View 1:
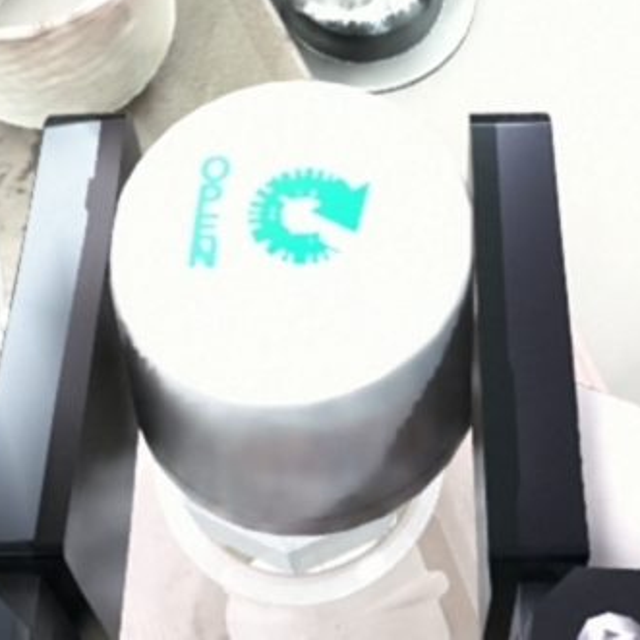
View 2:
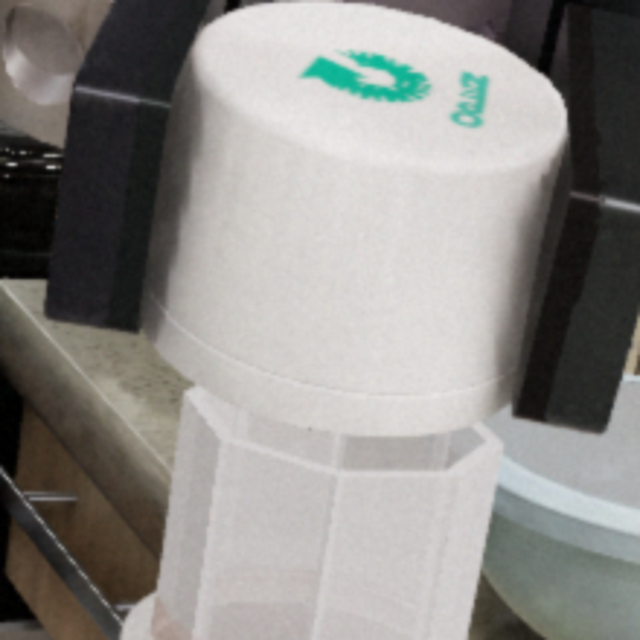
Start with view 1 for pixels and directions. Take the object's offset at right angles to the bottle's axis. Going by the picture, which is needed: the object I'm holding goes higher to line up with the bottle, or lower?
lower
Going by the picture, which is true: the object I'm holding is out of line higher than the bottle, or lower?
higher
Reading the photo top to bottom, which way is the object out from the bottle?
Toward the top
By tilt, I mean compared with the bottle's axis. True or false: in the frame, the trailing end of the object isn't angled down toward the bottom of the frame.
True
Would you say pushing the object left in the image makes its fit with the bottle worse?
No
